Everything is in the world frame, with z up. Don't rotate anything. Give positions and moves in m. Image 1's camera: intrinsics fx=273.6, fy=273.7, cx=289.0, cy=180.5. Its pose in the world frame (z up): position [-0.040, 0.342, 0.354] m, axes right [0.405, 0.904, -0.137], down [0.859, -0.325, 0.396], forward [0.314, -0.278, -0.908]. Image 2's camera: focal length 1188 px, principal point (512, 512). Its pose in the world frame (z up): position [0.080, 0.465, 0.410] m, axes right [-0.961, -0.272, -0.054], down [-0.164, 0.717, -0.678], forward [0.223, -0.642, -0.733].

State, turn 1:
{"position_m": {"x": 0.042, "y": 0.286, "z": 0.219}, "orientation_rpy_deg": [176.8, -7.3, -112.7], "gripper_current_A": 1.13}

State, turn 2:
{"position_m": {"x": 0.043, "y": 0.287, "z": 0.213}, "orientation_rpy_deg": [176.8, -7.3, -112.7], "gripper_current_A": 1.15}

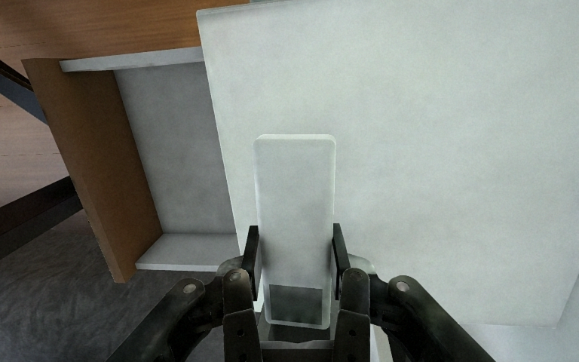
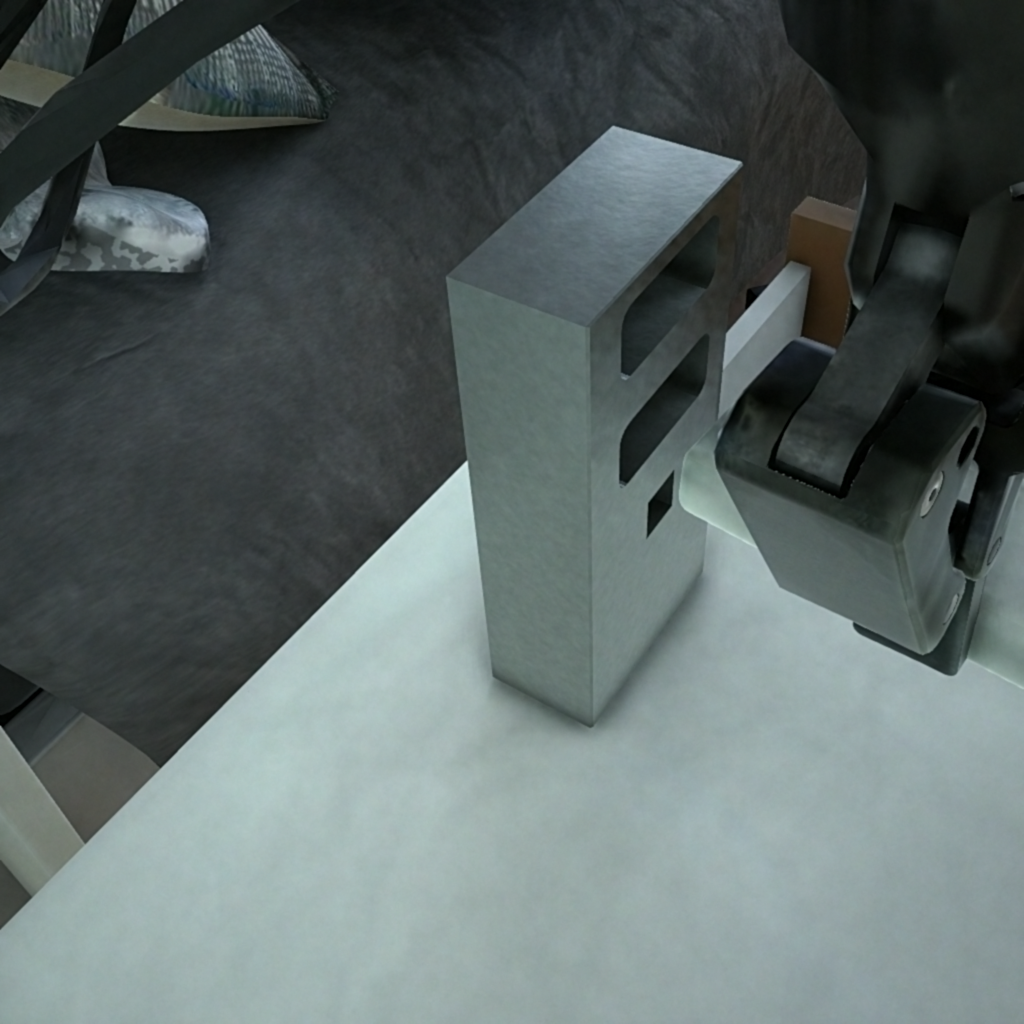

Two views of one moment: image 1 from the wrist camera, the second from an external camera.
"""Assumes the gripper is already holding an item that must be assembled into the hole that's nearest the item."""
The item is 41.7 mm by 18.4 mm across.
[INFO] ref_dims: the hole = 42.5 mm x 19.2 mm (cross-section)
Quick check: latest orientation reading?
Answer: [176.8, -7.3, -112.7]
